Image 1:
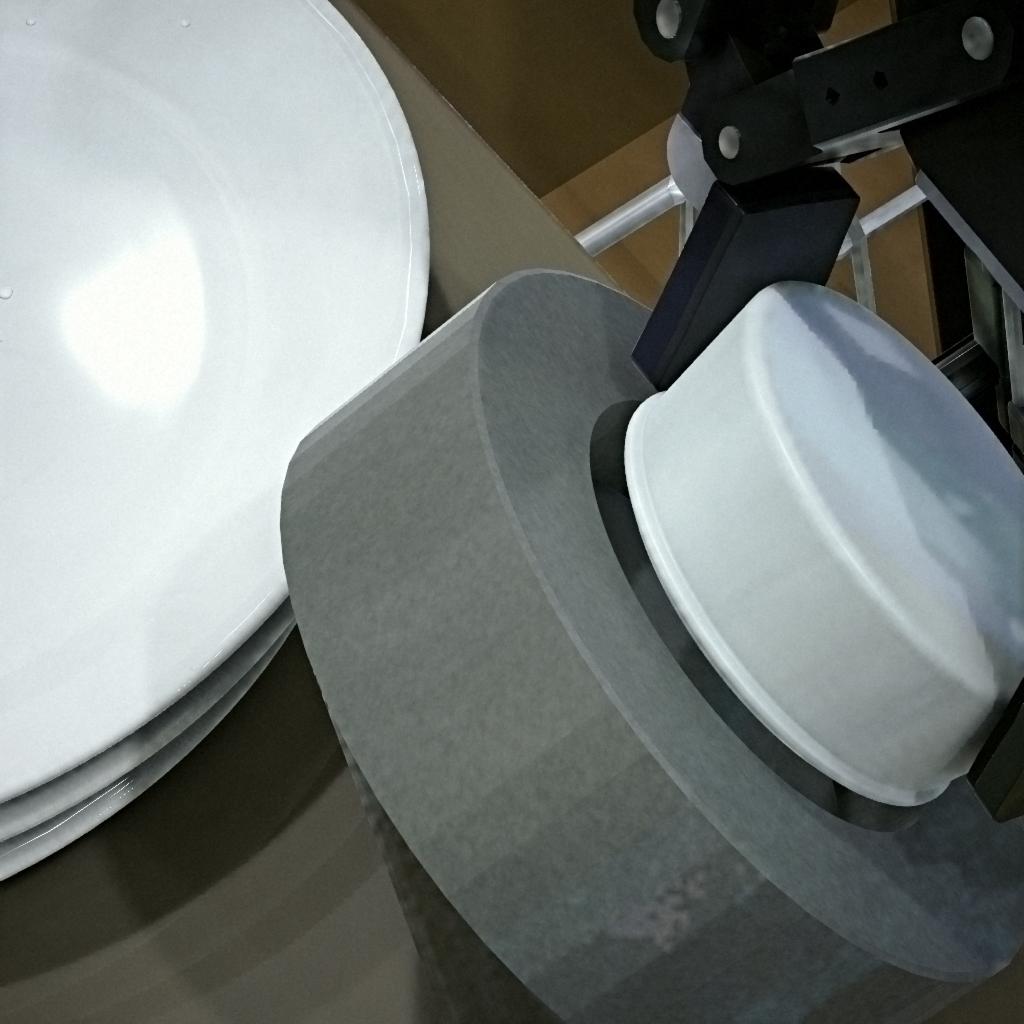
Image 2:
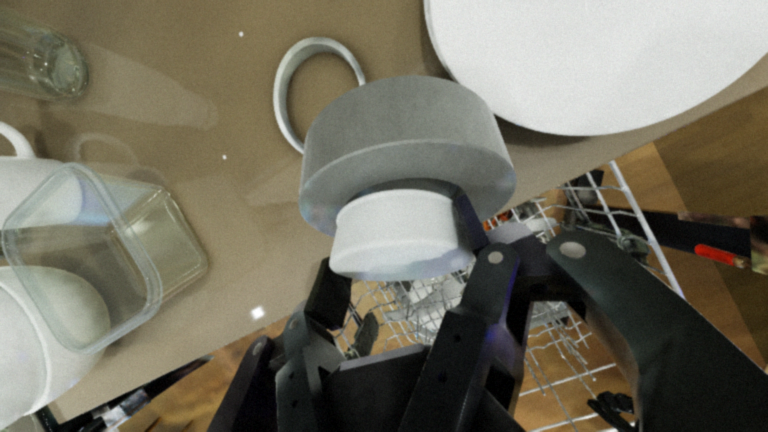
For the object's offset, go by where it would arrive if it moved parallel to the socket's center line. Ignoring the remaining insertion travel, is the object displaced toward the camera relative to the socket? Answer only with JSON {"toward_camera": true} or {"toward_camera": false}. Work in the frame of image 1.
{"toward_camera": true}

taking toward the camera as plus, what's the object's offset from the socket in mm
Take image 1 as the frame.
+6.2 mm

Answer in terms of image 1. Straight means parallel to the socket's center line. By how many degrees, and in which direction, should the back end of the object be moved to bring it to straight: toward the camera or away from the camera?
2°, away from the camera
